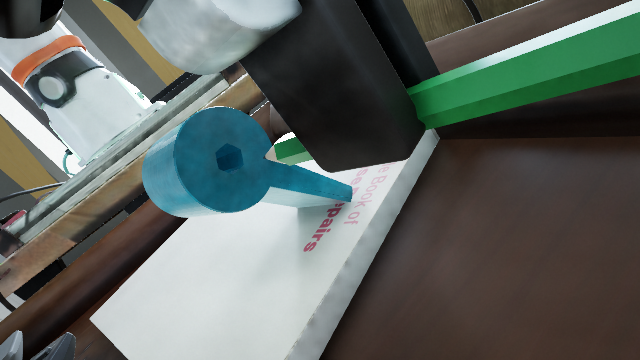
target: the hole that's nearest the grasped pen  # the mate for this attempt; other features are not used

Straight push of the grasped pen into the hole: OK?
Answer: No. Shift the grasped pen 0.29 cm toward the top of the picture and 0.60 cm toward the viewer. Then push it straight in.
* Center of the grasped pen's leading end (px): (263, 157)
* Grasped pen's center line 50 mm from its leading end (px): (413, 109)
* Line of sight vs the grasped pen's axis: 32 degrees
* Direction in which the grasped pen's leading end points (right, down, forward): [-0.63, 0.12, 0.77]
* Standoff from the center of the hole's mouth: 0.71 cm
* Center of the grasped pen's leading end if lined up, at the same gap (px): (241, 154)
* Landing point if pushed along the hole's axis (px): (251, 161)
